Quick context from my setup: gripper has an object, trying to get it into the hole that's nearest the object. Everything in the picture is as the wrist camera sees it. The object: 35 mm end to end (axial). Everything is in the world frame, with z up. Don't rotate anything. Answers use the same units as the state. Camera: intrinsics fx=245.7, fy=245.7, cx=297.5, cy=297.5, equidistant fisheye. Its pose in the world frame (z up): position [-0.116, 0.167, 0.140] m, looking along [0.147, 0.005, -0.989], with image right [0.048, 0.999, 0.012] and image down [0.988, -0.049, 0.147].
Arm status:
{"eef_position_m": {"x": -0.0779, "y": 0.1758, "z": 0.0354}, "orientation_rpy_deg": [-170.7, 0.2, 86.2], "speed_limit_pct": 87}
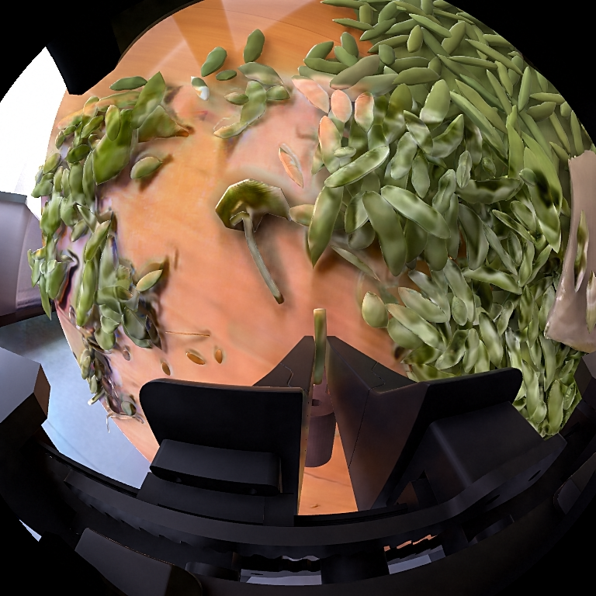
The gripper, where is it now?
{"x": -0.0779, "y": 0.1758, "z": 0.0354}
